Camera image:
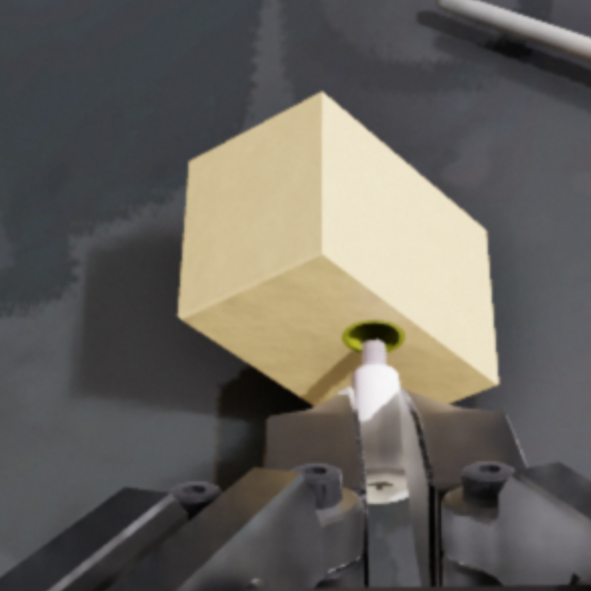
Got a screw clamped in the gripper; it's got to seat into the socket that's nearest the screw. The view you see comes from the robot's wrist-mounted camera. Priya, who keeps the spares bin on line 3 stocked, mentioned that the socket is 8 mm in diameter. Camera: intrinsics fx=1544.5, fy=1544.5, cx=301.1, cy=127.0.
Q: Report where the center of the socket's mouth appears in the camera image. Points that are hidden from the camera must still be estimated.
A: (373, 337)

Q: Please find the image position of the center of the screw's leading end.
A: (373, 343)

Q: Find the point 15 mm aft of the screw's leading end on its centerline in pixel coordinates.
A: (377, 434)

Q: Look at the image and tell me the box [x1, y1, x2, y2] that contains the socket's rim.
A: [347, 322, 400, 351]

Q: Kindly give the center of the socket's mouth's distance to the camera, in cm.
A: 23.7 cm

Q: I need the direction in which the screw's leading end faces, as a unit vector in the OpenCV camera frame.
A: [-0.01, -0.81, 0.58]

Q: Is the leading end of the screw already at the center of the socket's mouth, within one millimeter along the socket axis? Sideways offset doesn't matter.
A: Yes

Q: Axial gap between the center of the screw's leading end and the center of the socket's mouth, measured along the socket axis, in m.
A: 0.001 m

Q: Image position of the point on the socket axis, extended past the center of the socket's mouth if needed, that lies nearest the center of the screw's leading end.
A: (373, 340)

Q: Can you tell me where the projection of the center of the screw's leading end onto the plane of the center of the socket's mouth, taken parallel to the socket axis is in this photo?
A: (373, 339)

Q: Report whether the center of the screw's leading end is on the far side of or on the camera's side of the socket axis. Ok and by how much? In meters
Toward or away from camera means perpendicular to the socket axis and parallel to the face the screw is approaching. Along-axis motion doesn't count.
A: Far side, 0.001 m

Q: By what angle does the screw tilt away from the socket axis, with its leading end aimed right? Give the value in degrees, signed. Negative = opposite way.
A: -1

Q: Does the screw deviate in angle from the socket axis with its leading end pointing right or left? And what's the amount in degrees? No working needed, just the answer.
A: Left, 1 deg

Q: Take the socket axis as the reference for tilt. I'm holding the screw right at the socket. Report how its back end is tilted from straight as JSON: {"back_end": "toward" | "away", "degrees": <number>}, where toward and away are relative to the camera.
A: {"back_end": "away", "degrees": 5}

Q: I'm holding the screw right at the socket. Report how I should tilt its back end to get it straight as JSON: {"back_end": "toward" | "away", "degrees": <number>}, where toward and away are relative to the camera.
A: {"back_end": "toward", "degrees": 5}

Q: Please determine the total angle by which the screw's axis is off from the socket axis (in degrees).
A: 5 deg
